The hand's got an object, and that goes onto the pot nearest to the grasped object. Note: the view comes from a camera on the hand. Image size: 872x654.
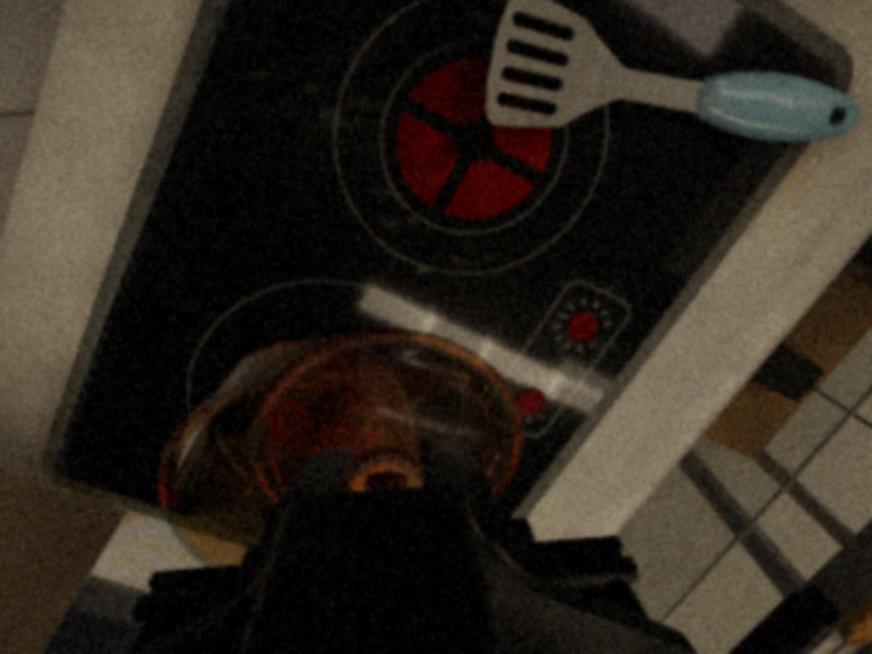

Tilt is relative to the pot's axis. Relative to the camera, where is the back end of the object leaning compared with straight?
Away from the camera
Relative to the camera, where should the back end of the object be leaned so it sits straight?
Toward the camera
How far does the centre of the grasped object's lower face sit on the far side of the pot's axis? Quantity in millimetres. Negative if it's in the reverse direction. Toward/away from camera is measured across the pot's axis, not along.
-27
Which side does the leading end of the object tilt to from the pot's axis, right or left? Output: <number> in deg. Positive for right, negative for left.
-1
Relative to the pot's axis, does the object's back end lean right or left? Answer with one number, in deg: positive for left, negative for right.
-1
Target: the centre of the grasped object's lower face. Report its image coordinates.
(387, 446)
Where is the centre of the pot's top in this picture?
(297, 495)
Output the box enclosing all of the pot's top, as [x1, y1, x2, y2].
[165, 384, 424, 587]
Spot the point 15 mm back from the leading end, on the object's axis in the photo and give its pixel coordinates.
(388, 483)
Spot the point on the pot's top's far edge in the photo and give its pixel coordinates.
(289, 588)
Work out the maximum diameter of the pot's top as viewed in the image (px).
260 px
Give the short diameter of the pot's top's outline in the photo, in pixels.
202 px
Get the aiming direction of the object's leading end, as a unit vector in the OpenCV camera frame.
[-0.06, -0.40, 0.91]
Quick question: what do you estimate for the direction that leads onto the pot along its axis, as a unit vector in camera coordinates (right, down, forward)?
[-0.05, -0.35, 0.94]
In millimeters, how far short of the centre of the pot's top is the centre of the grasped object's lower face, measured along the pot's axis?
5 mm
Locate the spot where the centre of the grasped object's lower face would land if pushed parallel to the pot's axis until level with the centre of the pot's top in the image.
(387, 435)
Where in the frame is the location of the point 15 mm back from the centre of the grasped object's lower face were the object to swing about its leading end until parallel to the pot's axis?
(387, 480)
